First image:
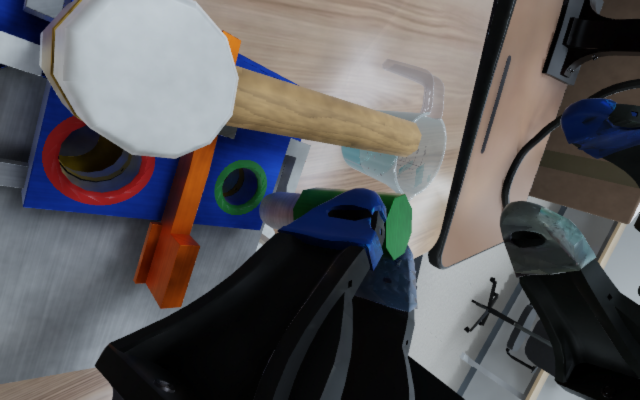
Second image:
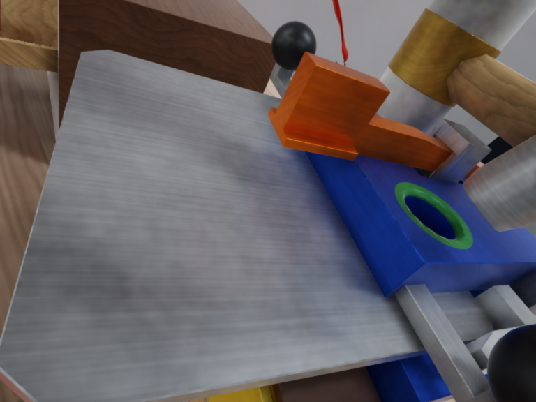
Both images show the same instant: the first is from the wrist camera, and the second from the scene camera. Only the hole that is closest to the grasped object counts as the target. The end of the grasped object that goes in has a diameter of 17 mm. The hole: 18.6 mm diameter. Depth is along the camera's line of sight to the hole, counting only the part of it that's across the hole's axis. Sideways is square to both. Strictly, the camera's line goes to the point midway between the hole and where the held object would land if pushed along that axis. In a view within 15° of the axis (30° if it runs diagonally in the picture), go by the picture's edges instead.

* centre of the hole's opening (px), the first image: [242, 188]
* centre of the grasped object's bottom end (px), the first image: [270, 209]
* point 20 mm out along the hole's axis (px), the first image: [265, 202]
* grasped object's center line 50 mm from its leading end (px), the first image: [366, 222]
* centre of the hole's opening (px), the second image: [433, 213]
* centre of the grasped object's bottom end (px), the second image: [480, 207]
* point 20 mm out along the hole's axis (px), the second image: [486, 162]
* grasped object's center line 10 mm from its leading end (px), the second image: [522, 185]
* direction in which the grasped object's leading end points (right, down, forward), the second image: [-0.65, 0.53, 0.54]
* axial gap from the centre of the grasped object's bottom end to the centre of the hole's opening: 12.6 mm
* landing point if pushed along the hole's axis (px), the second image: [443, 238]
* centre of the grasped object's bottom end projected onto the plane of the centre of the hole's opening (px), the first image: [256, 200]
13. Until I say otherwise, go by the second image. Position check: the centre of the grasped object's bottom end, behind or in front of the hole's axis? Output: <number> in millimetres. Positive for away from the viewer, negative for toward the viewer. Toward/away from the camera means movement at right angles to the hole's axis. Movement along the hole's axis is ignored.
-8.4
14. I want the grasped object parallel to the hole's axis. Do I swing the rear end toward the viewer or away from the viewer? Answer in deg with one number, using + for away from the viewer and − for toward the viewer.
-11
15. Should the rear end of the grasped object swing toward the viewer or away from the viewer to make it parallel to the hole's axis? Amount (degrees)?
toward, 11 degrees
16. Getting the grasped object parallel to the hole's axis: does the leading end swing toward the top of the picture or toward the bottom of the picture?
down
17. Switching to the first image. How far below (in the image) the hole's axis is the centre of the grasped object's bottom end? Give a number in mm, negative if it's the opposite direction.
1.5
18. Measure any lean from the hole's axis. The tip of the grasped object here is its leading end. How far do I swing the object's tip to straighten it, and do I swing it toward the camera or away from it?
3°, away from the camera
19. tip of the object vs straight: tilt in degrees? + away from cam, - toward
-3°
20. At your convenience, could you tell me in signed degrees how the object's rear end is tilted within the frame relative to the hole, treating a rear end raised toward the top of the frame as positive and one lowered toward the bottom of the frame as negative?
+17°
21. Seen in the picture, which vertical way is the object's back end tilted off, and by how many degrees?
Up, 17°
